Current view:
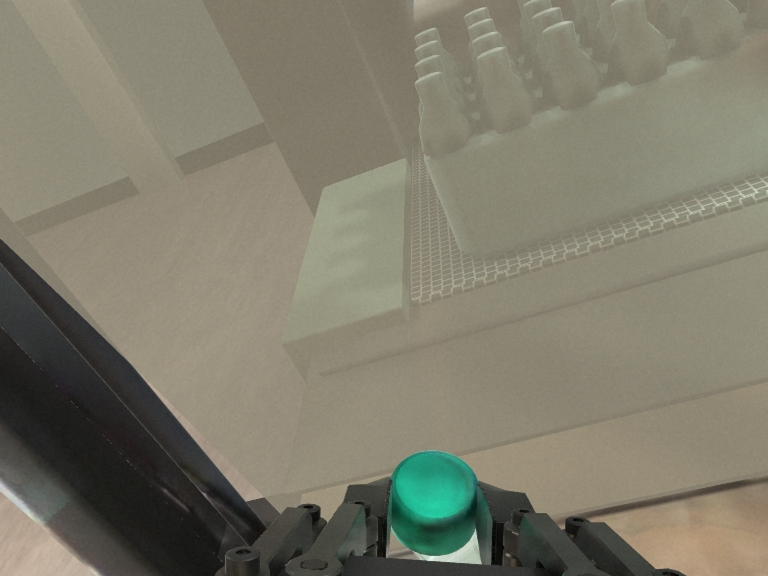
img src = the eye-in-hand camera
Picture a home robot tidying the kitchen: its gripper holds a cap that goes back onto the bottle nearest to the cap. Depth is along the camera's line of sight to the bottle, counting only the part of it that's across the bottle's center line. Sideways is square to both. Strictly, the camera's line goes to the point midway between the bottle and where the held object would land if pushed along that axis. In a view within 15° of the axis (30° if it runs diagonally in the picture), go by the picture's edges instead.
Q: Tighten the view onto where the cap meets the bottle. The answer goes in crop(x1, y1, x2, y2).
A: crop(340, 436, 480, 576)
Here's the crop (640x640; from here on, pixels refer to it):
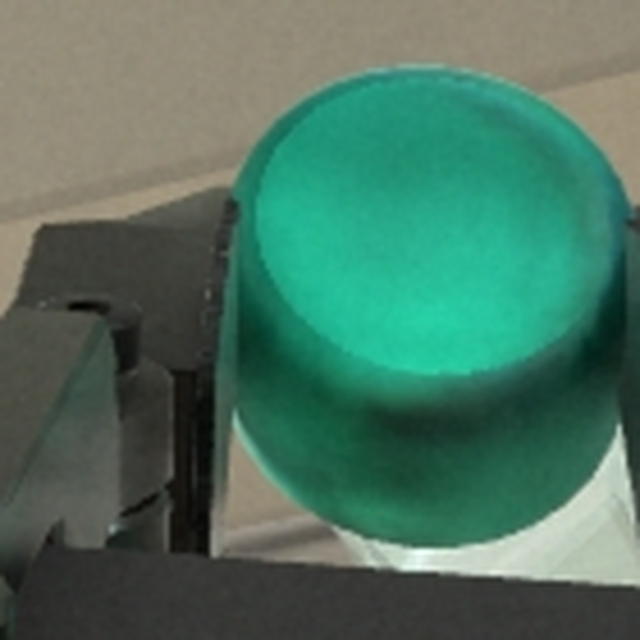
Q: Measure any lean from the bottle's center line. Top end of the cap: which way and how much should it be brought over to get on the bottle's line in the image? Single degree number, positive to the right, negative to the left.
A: -19°
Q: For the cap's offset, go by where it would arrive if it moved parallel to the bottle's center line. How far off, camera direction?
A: 3.6 mm too far from the camera.
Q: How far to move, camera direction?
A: 3.6 mm toward the camera.
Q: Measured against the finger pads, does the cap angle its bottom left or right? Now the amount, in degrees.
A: 0°
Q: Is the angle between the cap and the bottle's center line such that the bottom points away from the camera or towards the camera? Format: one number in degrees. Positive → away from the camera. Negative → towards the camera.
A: 11
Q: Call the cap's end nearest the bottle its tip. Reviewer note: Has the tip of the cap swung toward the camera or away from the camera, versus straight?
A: The tip has swung 11° away from the camera.
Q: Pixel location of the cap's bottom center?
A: [422, 364]
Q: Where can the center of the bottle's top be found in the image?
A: [480, 453]
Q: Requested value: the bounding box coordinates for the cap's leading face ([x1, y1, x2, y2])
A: [220, 195, 624, 551]
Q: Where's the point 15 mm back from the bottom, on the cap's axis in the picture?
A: [431, 242]
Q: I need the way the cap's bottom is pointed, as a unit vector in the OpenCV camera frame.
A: [0.00, 0.80, 0.60]
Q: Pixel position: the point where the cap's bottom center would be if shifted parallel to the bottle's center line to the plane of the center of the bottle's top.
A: [456, 423]
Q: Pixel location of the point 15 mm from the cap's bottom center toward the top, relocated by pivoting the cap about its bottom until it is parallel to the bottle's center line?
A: [353, 242]
